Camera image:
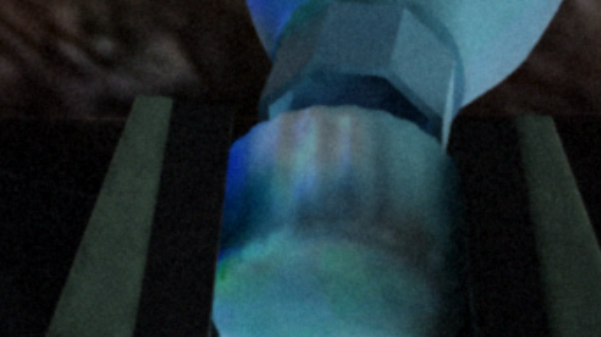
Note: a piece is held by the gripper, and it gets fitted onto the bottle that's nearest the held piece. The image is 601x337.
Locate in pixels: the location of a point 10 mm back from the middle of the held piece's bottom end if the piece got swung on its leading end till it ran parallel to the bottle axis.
(324, 243)
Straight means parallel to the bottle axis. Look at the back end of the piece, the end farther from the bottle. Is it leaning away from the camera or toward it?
Away
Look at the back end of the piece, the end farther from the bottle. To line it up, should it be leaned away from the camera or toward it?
Toward it
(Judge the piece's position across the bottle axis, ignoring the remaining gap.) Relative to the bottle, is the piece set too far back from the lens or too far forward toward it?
Too far forward toward the lens, 1.9 mm.
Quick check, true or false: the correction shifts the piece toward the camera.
False
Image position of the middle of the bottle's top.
(349, 142)
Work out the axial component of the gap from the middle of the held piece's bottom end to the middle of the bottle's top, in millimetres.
13.9
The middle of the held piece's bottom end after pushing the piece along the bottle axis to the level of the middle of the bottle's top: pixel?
(354, 131)
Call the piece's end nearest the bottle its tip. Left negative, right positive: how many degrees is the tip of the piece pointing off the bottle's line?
-10°
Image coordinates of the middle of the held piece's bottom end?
(337, 194)
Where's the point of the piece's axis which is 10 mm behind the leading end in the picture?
(336, 253)
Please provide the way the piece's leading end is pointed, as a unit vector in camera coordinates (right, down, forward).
[0.04, -0.68, 0.73]
